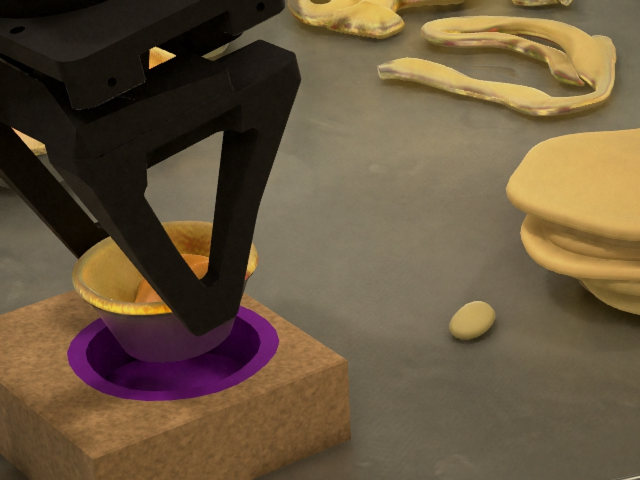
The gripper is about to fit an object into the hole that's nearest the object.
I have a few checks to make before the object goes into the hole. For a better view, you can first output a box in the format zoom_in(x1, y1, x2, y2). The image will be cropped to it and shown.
zoom_in(30, 130, 380, 480)
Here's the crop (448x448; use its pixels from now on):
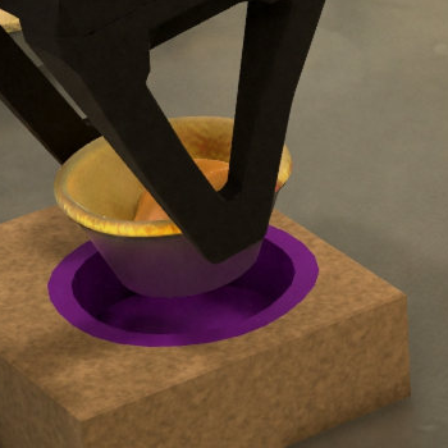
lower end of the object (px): x=188, y=266
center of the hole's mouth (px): x=183, y=278
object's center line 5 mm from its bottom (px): x=185, y=246
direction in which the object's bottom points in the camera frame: [0.13, 0.89, 0.43]
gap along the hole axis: 2.8 mm
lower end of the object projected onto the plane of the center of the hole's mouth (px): x=189, y=277
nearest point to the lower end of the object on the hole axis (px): x=182, y=267

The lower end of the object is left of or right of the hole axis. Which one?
right

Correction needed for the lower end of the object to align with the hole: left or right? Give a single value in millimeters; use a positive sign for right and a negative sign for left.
-1.4

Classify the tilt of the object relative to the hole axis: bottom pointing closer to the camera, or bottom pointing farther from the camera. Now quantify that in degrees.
closer, 1°

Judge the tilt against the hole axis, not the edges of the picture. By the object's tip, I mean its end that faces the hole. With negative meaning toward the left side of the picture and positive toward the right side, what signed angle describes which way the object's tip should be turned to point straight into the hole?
-5°

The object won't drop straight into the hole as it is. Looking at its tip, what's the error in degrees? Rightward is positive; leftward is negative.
+5°

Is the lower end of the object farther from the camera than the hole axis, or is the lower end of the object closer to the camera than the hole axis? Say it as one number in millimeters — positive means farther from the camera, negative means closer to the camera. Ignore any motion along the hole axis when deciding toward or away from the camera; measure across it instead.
0.3
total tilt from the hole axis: 5°
